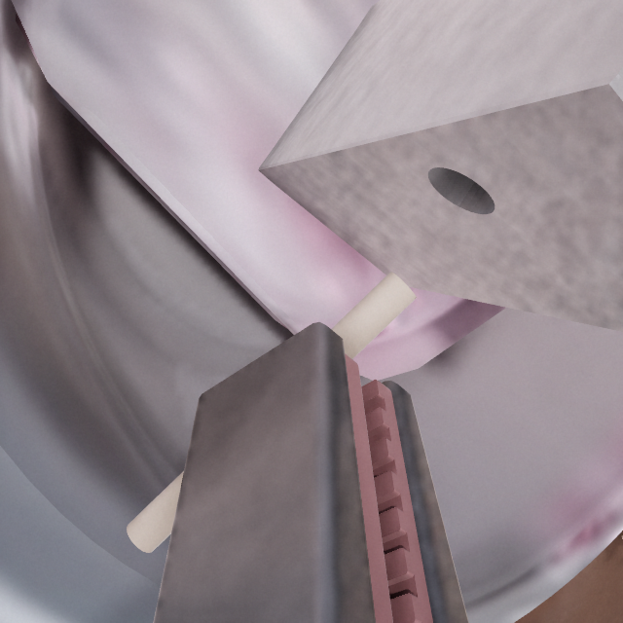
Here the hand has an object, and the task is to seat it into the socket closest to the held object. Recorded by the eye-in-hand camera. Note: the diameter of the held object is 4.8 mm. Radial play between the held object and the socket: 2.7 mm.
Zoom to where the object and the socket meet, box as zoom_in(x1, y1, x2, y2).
zoom_in(260, 70, 590, 400)
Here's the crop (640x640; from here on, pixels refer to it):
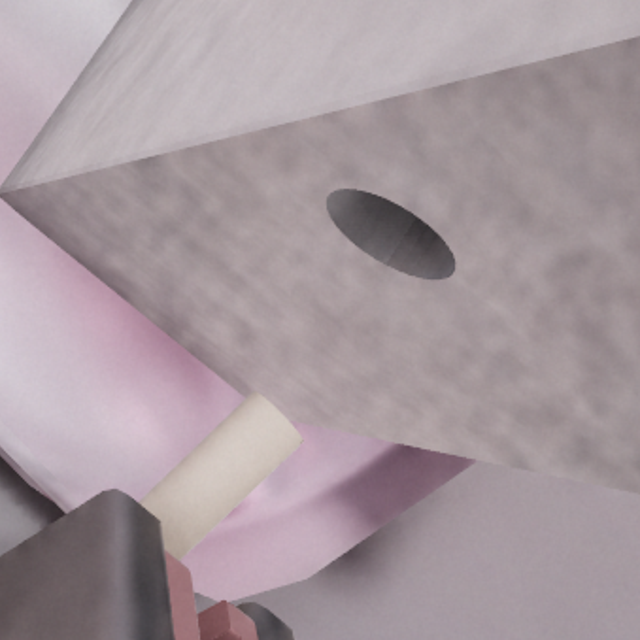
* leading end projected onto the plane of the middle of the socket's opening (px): (397, 233)
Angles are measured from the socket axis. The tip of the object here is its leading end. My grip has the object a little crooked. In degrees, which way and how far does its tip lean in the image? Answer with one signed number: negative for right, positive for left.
-13°
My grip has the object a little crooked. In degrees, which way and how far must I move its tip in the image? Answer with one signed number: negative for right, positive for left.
13°
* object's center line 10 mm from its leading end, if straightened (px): (197, 540)
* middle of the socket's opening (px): (389, 235)
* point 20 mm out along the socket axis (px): (233, 474)
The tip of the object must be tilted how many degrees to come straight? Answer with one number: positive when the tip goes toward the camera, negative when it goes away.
-5°
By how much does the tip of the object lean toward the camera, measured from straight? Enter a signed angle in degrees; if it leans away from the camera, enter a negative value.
5°
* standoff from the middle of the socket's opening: 15.2 mm
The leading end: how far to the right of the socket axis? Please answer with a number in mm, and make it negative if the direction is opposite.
+0.4
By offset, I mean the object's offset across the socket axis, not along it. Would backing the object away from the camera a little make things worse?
No
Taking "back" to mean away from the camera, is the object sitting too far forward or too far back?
too far forward
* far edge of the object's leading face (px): (276, 420)
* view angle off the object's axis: 83°
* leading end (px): (278, 416)
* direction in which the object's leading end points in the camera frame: [0.72, -0.69, -0.02]
